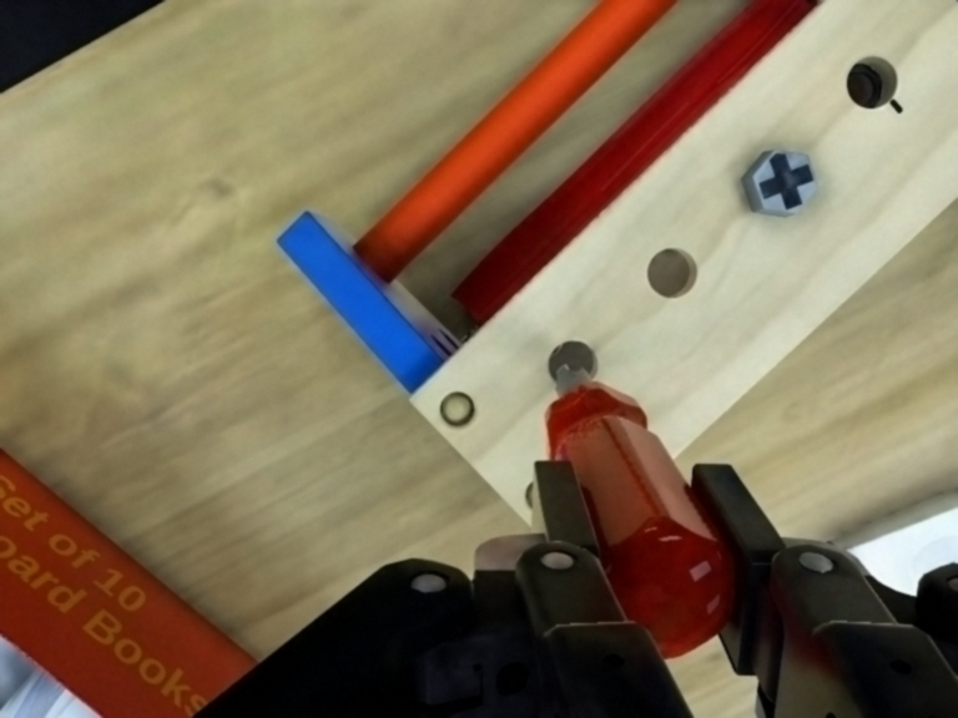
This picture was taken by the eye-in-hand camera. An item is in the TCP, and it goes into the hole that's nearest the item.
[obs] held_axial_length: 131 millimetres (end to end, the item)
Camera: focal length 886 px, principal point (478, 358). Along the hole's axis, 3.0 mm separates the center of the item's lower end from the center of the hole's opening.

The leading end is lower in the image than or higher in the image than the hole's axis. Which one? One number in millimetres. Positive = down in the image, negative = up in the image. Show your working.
Leading end at (566, 370), hole at (573, 365)
Gap along the axis ≈ 3.0 mm
Pushed straight in, it lands at (565, 369)
Its miss has a component of 4.2 px down in the image
Scale that way ≈ 3.28 px/mm
Offset = 4.2 / 3.28 = 1.3 mm
=> +1.3
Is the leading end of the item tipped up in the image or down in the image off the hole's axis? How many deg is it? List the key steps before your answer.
Leading end at (566, 370)
50 mm back along its center line: (591, 426)
If it were straight, that would be at (587, 395)
The difference has a component of 31.2 px down in the image
At about 4.04 px/mm, that's 31.2 / 4.04 = 7.7 mm
Its rear end leans asin(7.7 / 50) = 9° that way, so its leading end points up in the image
=> up, 9°
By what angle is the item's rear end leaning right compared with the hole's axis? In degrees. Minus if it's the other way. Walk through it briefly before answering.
Leading end at (566, 370)
50 mm back along its center line: (591, 426)
If it were straight, that would be at (587, 395)
The difference has a component of 4.2 px right
At about 4.1 px/mm, that's 4.2 / 4.1 = 1.0 mm
Its rear end leans asin(1.0 / 50) = 1° that way, so its leading end points left
=> +1
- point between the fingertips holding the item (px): (628, 506)
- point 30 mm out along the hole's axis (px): (585, 378)
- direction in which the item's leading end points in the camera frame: [-0.02, -0.26, 0.96]
